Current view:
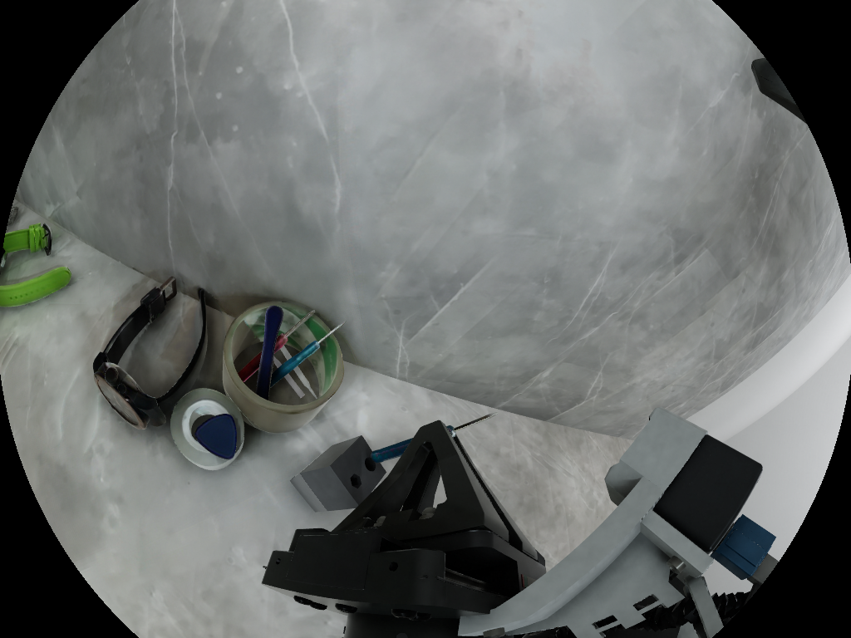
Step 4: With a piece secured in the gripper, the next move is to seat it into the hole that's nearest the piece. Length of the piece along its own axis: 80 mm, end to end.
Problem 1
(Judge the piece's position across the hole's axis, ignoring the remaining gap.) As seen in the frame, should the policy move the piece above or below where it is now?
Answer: Below
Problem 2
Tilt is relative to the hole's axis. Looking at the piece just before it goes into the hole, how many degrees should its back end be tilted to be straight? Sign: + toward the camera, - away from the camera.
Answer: +4°
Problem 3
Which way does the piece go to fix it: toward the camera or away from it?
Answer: Toward the camera, 3.4 mm.
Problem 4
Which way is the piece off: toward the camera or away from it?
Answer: Away from the camera, 3.4 mm.
